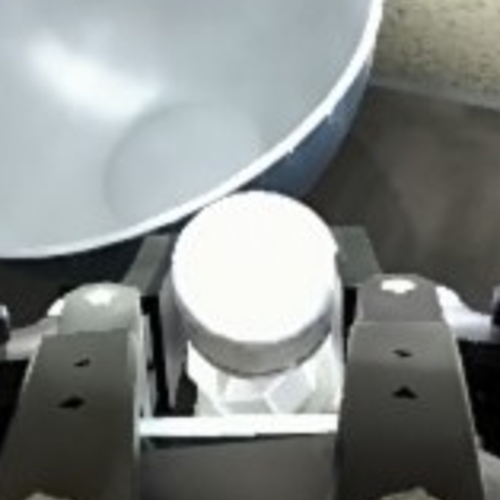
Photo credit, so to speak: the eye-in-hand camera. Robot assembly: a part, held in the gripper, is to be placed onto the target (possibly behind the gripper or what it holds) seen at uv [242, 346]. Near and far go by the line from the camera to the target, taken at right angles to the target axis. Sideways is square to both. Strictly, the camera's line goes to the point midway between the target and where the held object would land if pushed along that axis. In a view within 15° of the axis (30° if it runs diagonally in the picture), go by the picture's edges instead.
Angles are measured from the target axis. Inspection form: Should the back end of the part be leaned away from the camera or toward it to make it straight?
The back end should be leaned 13.6° away from the camera.
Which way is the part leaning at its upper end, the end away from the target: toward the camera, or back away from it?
Toward the camera
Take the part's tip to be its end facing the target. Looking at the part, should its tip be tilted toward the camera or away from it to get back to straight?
toward
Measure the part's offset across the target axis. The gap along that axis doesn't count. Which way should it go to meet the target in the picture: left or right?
Left
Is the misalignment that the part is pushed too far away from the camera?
Yes
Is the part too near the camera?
No
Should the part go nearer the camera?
Yes
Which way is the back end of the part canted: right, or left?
It's canted right.
